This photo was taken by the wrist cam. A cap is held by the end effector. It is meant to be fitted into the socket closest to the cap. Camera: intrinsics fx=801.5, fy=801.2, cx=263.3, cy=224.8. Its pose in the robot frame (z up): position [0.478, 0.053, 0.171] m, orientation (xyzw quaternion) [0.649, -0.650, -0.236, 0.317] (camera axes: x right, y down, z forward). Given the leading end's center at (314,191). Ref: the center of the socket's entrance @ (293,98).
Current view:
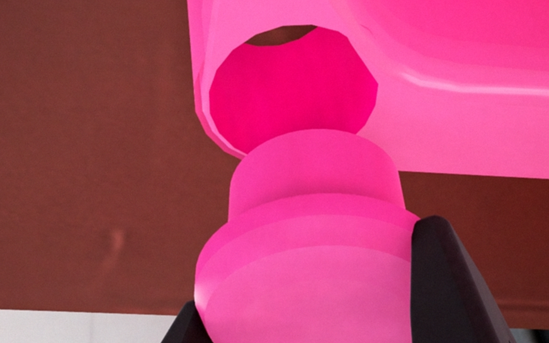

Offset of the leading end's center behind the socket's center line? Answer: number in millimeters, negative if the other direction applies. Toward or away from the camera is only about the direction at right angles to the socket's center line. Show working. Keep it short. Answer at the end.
Leading end at (314,191), socket at (293,98)
Gap along the axis ≈ 15.8 mm
Pushed straight in, it lands at (298,115)
Its miss has a component of 17.7 px away from the viewer
Scale that way ≈ 5.54 px/mm
Offset = 17.7 / 5.54 = 3.2 mm
Answer: 3.2
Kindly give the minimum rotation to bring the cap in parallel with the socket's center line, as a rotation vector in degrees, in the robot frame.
[5, 3, 0]
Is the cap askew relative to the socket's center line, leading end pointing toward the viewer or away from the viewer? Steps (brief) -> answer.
Leading end at (314,191)
20 mm back along its center line: (323,320)
If it were straight, that would be at (341,313)
The difference has a component of 3.7 px away from the viewer
At about 5.26 px/mm, that's 3.7 / 5.26 = 0.7 mm
Its rear end leans asin(0.7 / 20) = 2° that way, so its leading end points toward the viewer
Answer: Toward
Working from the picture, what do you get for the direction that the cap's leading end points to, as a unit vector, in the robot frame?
[0.06, -0.09, -0.99]
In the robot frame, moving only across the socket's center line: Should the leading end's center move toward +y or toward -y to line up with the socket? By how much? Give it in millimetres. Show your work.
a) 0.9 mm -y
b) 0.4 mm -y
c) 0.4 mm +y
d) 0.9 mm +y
Move to the right ≈ -0.1 mm, along [0.24, -0.97, 0.00]
Move away from the viewer ≈ -3.2 mm, along [-0.97, -0.24, 0.00]
y: -0.1 × -0.97 + -3.2 × -0.24 = 0.9 mm
Answer: d
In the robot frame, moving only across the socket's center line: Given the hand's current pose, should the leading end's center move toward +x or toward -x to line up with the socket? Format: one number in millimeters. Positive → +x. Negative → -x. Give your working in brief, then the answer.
Move to the right ≈ -0.1 mm, along [0.24, -0.97, 0.00]
Move away from the viewer ≈ -3.2 mm, along [-0.97, -0.24, 0.00]
x: -0.1 × 0.24 + -3.2 × -0.97 = 3.1 mm
Answer: 3.1
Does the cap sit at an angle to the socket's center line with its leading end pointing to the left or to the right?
Right
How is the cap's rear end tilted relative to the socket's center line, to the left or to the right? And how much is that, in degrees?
6° left
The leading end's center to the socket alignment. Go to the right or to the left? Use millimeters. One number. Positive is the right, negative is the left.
-0.1
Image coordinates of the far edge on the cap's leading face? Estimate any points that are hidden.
(326,244)
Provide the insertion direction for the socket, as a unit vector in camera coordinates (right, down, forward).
[-0.11, -0.72, 0.69]
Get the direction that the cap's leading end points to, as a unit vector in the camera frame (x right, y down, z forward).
[-0.01, -0.76, 0.65]
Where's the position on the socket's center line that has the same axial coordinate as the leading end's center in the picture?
(310,174)
